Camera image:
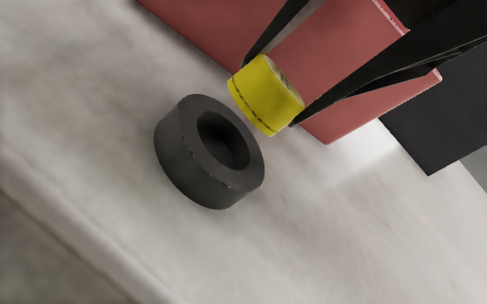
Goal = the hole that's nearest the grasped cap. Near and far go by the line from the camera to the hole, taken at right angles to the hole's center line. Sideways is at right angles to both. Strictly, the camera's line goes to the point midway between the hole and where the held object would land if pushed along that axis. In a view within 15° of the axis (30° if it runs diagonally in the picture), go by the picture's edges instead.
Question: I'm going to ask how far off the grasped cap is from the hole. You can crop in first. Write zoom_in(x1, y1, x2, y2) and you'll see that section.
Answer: zoom_in(140, 50, 310, 220)
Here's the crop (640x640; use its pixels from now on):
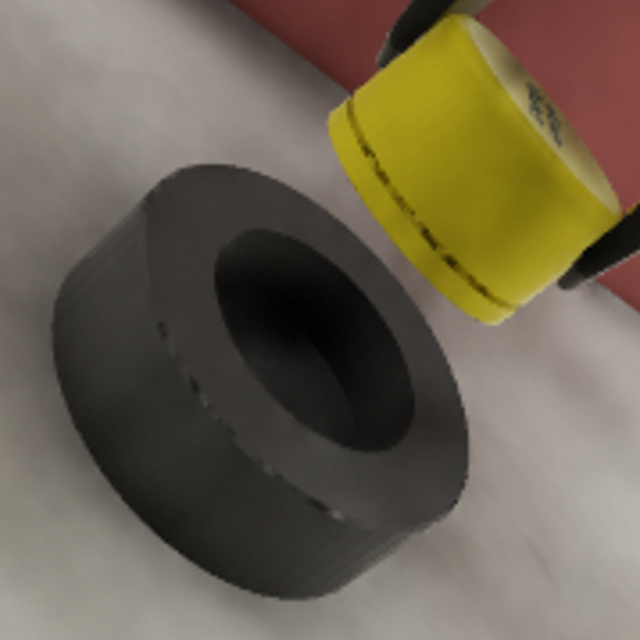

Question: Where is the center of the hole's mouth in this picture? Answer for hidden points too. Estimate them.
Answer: (319, 338)

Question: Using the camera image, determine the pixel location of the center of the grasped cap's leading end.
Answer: (416, 218)

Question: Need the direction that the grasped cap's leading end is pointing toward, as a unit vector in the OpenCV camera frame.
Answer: [-0.75, 0.58, 0.31]

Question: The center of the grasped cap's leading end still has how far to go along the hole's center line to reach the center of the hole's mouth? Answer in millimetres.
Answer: 25 mm

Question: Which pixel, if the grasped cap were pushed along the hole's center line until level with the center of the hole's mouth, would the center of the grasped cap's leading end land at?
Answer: (281, 331)

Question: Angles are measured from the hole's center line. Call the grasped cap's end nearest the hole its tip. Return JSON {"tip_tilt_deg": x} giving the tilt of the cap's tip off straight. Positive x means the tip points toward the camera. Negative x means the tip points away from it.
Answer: {"tip_tilt_deg": 12}

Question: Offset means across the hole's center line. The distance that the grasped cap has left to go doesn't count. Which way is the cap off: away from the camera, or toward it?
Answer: toward

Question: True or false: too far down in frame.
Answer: False
